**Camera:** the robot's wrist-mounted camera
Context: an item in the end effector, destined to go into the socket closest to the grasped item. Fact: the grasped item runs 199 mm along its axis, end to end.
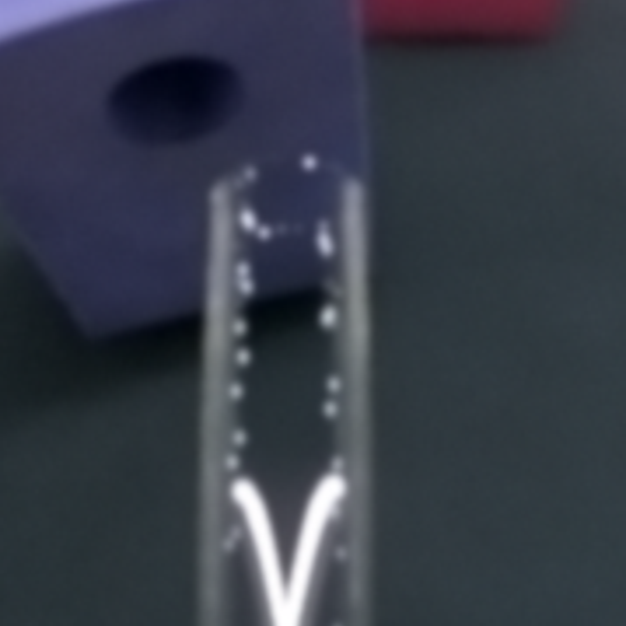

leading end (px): (287, 194)
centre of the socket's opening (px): (176, 102)
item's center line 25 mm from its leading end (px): (286, 339)
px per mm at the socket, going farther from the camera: 4.7
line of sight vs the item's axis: 49.4°
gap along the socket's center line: 17.0 mm
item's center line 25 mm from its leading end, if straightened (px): (320, 336)
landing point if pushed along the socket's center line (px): (268, 116)

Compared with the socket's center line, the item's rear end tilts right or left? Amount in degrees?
10.0° left

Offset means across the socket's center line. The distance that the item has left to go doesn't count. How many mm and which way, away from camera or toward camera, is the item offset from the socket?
7.0 mm away from the camera.
